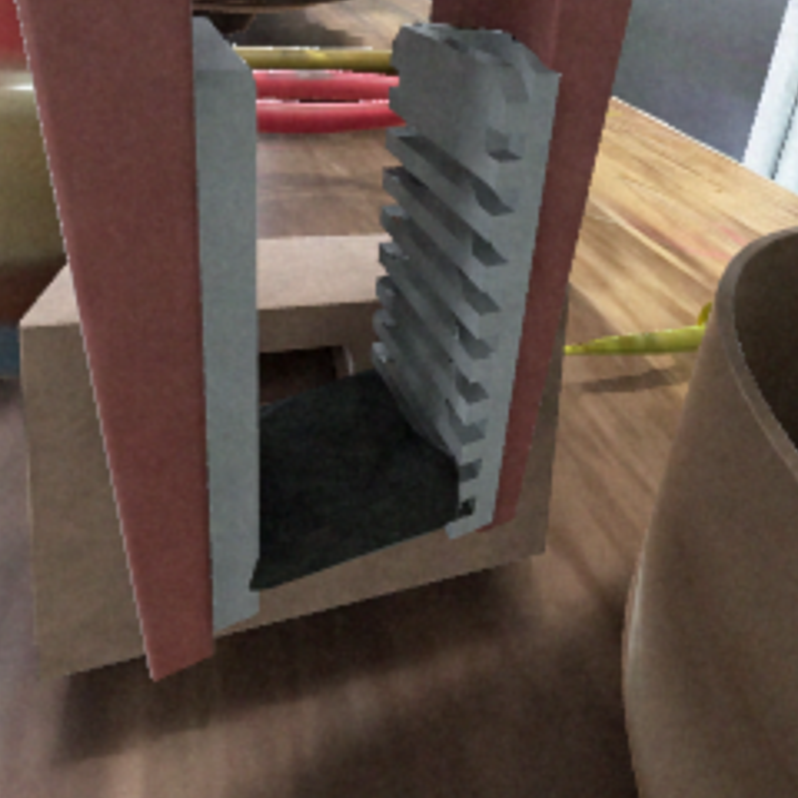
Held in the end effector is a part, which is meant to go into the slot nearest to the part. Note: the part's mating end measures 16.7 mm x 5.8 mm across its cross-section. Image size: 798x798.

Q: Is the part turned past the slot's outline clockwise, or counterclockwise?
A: counterclockwise

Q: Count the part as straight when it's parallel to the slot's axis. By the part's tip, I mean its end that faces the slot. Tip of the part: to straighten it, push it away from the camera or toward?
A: Toward

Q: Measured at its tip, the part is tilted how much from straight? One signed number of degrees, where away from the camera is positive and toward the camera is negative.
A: +2°

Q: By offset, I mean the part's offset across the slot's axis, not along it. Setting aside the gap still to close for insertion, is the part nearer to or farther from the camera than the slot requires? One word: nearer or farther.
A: nearer

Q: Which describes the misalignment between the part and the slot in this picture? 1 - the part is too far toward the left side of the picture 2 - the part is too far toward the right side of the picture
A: 2

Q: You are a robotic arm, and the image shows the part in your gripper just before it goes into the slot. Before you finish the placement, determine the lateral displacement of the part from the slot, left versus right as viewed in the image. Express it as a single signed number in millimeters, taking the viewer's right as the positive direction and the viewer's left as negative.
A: +2.7 mm

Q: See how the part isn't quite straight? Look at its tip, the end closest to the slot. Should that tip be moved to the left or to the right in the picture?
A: Right

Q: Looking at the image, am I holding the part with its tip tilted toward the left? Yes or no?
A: Yes

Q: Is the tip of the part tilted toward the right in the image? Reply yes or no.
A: no
